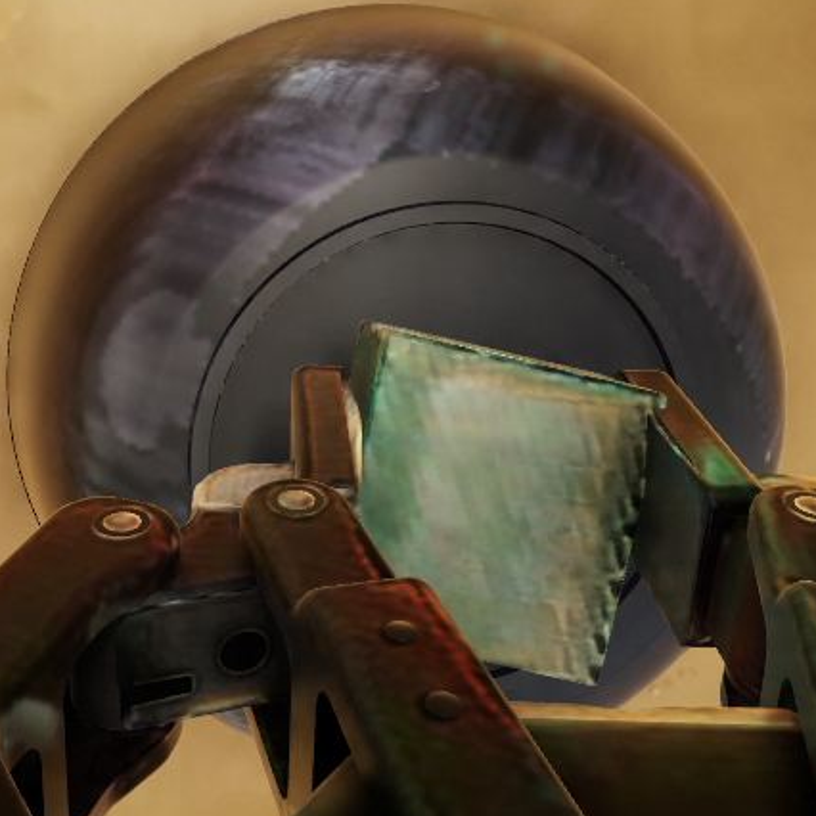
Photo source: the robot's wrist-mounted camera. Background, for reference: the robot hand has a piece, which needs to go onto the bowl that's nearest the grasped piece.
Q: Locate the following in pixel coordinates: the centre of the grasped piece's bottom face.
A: (451, 470)
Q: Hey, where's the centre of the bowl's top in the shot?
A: (439, 459)
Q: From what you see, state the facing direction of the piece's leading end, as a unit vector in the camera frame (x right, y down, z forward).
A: [0.02, -0.05, 1.00]
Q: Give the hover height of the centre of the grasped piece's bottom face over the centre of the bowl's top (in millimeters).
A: 25.4
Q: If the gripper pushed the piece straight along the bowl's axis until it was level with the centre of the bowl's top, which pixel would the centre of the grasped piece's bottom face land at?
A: (418, 427)
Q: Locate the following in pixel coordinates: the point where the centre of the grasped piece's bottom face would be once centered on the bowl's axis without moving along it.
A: (475, 506)
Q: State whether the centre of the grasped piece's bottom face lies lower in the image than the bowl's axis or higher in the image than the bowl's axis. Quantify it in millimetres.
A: 5.8 mm higher
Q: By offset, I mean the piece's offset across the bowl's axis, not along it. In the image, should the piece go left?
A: No
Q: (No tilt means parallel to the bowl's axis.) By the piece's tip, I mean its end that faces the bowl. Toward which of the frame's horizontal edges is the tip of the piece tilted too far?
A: Toward the bottom edge
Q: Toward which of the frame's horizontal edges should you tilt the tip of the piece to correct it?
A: Toward the top edge
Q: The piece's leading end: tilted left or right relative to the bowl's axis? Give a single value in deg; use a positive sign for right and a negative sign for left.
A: 3.4
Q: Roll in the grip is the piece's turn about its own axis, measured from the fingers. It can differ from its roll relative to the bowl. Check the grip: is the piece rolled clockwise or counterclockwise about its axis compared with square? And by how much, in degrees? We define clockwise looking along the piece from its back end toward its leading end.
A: 11.5 deg clockwise
